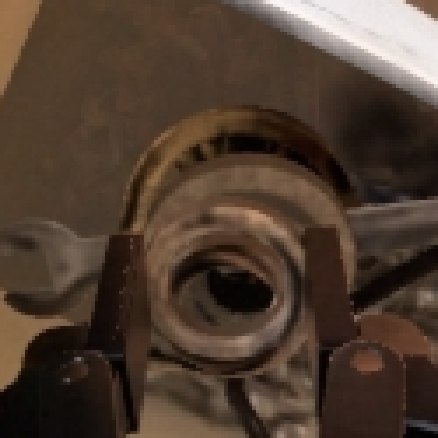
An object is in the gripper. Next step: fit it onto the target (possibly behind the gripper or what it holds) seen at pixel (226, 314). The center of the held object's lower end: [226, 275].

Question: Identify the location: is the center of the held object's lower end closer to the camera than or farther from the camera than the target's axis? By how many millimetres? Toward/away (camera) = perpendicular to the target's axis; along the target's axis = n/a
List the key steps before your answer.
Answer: Leading end at [226, 275], target at [226, 314]
Gap along the axis ≈ 16.1 mm
Pushed straight on, it lands at [227, 242]
Its miss has a component of 71.1 px closer to the camera
Scale that way ≈ 3.72 px/mm
Offset = 71.1 / 3.72 = 19.1 mm
=> closer, 19.1 mm
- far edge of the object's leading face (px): [225, 347]
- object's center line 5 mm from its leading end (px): [226, 286]
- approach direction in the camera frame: [0.04, -0.50, 0.87]
